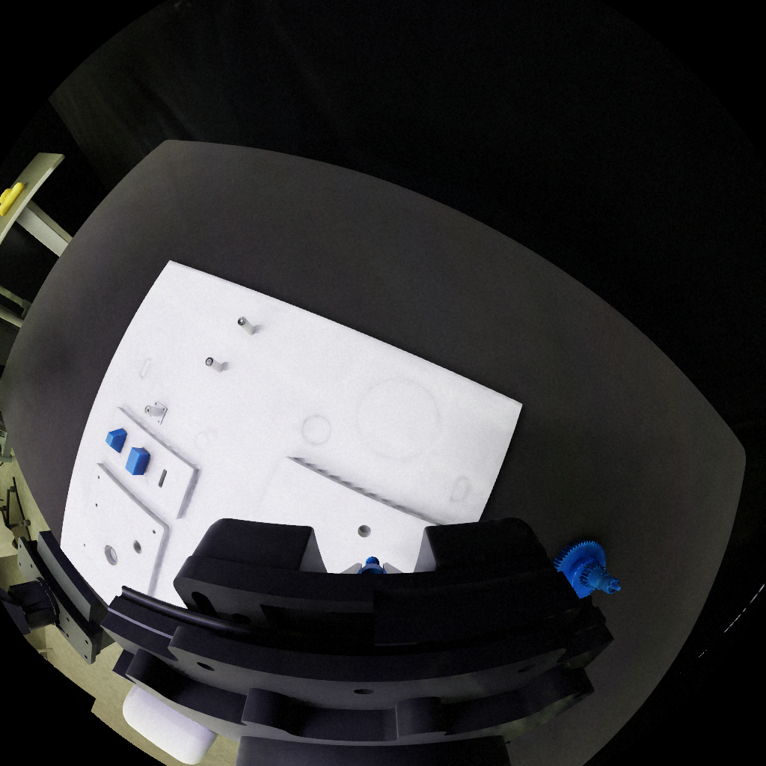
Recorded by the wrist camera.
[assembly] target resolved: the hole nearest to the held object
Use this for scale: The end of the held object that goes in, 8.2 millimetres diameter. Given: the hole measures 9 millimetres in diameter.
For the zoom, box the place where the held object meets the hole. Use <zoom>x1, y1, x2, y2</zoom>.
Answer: <zoom>310, 520, 410, 620</zoom>
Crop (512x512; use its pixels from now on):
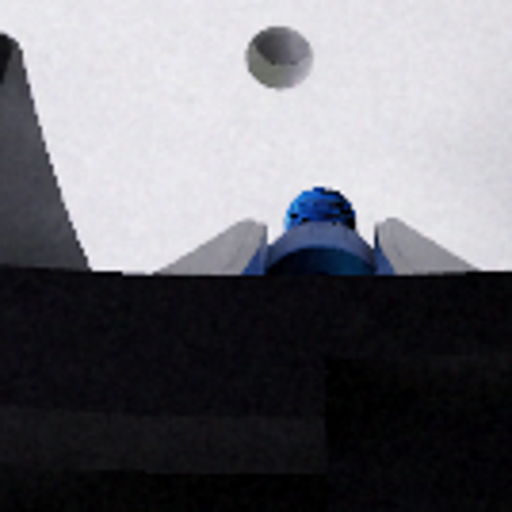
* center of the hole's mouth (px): (279, 58)
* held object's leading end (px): (320, 218)
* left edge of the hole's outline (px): (246, 54)
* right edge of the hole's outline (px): (313, 62)
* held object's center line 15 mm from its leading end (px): (319, 260)
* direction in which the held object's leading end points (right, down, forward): [-0.03, 0.27, 0.96]
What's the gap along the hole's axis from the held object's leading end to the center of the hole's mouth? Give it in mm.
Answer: Hard to tell from nearly end-on: roughly 26 to 49 mm. A side view would help.
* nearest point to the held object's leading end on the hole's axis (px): (266, 134)
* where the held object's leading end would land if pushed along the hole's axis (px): (325, 130)
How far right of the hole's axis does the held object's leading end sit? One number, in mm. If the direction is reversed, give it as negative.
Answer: +7
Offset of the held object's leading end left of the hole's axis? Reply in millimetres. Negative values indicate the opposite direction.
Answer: -7
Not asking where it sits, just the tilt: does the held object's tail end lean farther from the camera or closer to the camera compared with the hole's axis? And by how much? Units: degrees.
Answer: closer, 2°
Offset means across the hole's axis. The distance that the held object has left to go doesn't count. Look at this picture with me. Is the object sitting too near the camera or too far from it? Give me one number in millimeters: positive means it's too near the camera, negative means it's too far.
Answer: -10 mm
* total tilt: 2°
